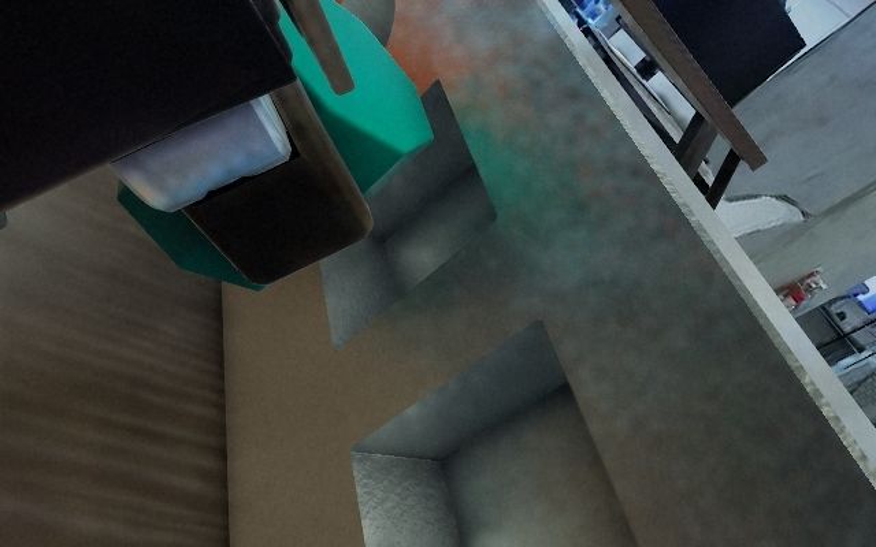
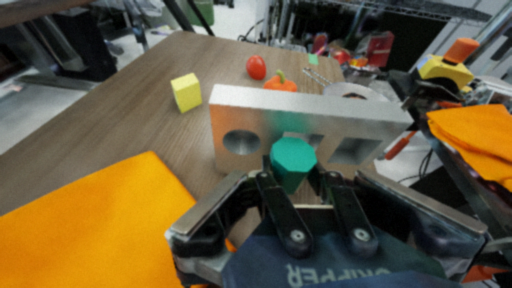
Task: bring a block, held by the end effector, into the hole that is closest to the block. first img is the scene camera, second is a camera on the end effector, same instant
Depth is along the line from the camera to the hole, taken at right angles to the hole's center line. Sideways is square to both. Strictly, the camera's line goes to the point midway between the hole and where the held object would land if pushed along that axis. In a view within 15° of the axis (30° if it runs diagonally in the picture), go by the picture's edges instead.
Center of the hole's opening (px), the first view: (387, 213)
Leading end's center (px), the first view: (355, 179)
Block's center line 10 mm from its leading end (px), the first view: (314, 158)
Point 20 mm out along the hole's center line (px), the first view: (296, 169)
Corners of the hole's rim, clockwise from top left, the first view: (438, 77), (498, 217), (334, 353), (311, 210)
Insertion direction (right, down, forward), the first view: [0.68, 0.29, 0.67]
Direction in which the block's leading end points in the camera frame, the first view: [0.67, 0.28, 0.69]
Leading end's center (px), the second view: (286, 150)
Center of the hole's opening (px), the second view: (298, 147)
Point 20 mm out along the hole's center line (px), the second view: (301, 164)
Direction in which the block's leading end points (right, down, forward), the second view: [0.00, -0.75, 0.66]
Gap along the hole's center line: 2.3 mm
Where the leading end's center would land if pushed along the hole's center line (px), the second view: (285, 149)
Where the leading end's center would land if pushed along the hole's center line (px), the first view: (364, 184)
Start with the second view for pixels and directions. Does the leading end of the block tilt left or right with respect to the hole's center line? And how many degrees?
1 deg left
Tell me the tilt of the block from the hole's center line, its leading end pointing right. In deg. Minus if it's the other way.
-1
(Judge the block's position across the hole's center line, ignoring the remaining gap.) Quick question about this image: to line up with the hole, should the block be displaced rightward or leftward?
It should be displaced rightward.
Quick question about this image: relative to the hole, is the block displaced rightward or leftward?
It's displaced leftward.
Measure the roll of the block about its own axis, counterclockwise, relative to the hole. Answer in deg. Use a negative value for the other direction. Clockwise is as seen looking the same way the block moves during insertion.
-1
